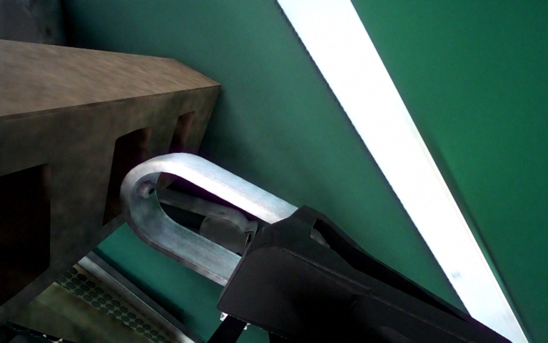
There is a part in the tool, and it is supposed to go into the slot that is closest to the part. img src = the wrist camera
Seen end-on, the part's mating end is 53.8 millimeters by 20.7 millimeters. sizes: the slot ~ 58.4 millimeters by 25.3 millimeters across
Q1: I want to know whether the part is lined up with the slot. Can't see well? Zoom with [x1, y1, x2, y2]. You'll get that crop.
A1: [40, 30, 290, 280]
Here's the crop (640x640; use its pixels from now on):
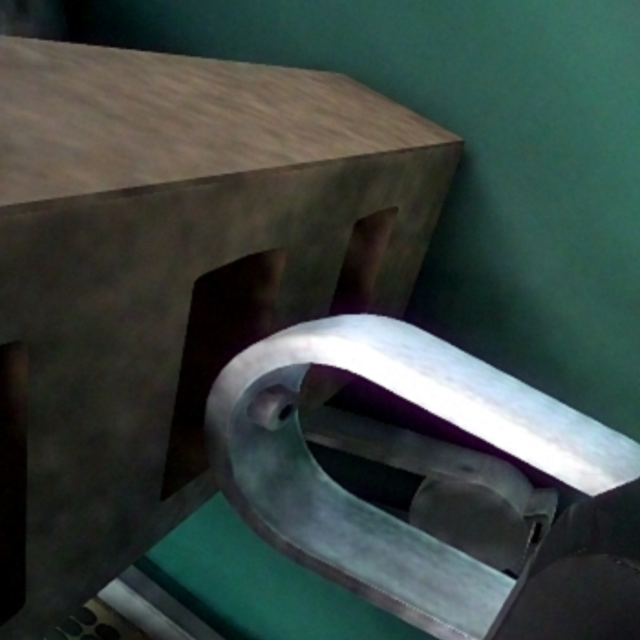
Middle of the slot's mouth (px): (223, 375)
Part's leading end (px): (239, 382)
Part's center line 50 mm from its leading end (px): (451, 493)
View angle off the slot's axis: 65 degrees
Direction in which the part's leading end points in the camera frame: [-0.88, -0.47, -0.01]
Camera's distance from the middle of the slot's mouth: 14.1 cm
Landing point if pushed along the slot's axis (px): (219, 373)
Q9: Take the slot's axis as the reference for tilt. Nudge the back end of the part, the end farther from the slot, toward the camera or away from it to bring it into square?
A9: Away from it
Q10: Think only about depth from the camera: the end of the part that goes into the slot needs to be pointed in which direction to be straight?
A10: Toward the camera
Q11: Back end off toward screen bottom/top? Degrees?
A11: Toward screen bottom, 2°
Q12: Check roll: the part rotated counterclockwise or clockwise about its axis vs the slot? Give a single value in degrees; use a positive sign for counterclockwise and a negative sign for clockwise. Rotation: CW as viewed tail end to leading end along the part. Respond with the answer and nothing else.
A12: -6
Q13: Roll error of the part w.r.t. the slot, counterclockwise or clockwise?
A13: Clockwise
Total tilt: 5 degrees
